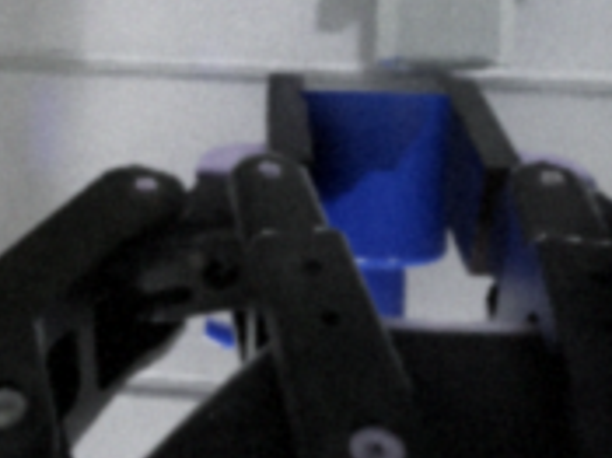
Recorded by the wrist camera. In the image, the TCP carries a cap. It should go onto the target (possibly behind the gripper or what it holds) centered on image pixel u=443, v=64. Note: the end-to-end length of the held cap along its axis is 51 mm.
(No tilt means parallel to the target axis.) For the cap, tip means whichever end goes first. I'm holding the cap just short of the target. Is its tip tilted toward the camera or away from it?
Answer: Toward the camera.

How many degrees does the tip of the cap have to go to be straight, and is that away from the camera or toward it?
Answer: 5°, away from the camera

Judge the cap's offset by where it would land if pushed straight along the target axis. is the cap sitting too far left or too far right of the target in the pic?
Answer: too far left

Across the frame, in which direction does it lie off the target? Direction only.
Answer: left

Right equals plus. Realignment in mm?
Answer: 13 mm
